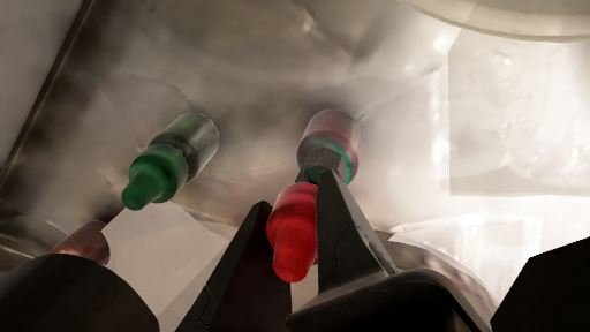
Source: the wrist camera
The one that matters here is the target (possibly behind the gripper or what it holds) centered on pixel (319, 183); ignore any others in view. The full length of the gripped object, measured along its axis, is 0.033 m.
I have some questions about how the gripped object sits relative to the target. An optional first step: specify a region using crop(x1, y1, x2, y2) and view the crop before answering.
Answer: crop(230, 100, 420, 290)
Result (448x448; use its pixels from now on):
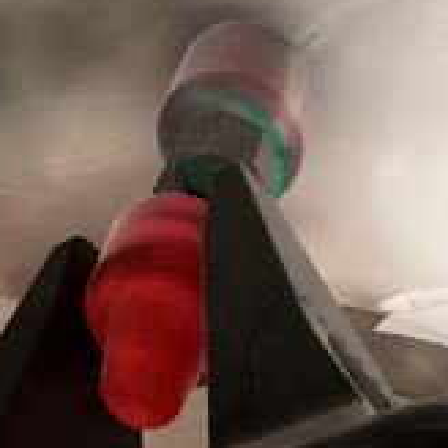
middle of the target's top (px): [210, 196]
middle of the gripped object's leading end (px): [184, 262]
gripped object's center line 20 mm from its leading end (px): [154, 339]
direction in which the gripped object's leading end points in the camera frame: [0.21, -0.39, 0.90]
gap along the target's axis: 17.3 mm
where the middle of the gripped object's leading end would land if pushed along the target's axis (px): [205, 207]
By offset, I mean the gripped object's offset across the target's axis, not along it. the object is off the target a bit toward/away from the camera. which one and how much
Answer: away, 2.0 mm
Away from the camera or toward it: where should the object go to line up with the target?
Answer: Toward it
